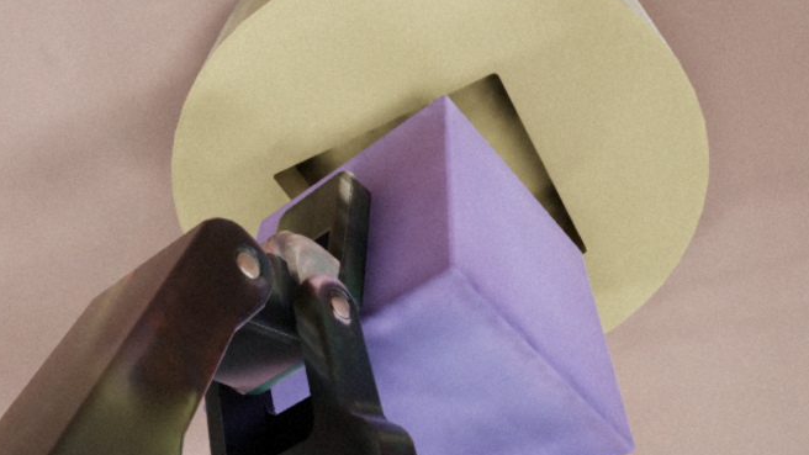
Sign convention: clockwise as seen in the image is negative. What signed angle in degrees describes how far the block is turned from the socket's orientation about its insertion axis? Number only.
11

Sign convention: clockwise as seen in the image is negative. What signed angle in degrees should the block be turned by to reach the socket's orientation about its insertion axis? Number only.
-11

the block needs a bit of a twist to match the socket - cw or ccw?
cw

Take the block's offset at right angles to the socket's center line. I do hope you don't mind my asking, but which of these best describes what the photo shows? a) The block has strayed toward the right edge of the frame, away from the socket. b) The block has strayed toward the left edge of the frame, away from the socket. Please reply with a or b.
b

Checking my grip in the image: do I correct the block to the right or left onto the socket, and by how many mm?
Right, 3.8 mm

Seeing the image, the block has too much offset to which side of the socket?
The left

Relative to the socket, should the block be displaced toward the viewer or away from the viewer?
Away from the viewer
